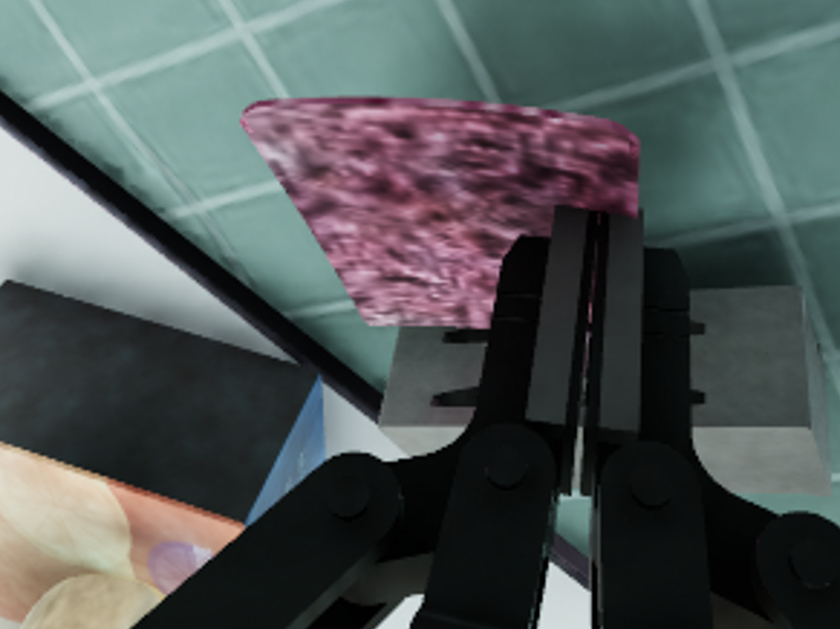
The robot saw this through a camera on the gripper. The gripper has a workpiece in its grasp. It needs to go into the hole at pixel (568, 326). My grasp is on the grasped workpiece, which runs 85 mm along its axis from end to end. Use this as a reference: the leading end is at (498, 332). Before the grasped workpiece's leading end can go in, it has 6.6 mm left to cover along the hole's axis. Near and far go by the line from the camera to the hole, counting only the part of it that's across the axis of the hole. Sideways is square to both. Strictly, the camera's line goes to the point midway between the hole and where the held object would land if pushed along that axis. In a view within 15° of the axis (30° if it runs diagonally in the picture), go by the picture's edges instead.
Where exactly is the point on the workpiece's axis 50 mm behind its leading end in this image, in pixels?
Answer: (465, 226)
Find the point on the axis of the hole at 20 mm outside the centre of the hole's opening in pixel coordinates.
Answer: (537, 278)
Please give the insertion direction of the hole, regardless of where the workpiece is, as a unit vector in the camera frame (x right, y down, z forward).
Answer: [0.36, 0.64, 0.68]
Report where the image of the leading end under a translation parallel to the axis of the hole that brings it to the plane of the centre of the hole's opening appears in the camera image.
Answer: (509, 346)
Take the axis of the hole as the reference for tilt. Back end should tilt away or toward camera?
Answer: away
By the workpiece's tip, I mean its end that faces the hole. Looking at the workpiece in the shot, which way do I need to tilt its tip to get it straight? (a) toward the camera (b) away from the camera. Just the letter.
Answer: a
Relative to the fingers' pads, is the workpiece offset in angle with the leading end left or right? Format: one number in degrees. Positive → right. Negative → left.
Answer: 4
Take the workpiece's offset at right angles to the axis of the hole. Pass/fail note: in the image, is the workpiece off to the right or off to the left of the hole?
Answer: Off to the left
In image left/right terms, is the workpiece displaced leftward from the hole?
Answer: Yes
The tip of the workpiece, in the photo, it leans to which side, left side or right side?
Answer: left
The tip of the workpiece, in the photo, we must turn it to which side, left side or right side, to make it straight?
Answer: right
